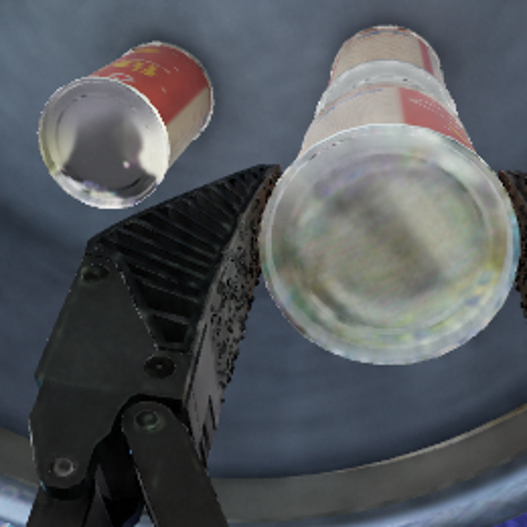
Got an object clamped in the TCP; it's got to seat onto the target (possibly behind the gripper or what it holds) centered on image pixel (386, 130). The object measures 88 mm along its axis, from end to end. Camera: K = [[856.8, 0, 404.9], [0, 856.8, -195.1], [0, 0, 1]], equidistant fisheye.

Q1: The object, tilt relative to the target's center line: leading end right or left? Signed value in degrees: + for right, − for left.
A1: 0
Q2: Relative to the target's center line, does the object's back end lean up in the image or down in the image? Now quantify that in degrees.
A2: 6° up
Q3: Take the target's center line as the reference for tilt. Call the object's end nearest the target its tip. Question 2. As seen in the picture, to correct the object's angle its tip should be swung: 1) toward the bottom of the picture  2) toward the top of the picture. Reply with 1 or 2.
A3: 2
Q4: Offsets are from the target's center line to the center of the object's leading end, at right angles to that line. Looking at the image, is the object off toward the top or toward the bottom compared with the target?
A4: It's off toward the top of the image.
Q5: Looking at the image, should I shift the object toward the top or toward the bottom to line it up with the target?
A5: Shift it toward the bottom of the image.
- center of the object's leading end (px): (386, 165)
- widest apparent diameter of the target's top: 145 px
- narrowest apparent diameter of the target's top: 136 px
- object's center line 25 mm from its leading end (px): (387, 183)
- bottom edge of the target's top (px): (386, 197)
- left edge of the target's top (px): (312, 129)
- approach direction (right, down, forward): [-0.02, 0.11, 0.99]
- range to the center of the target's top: 30.7 cm
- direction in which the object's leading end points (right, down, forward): [-0.03, 0.22, 0.97]
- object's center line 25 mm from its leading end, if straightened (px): (386, 192)
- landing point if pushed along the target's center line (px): (387, 123)
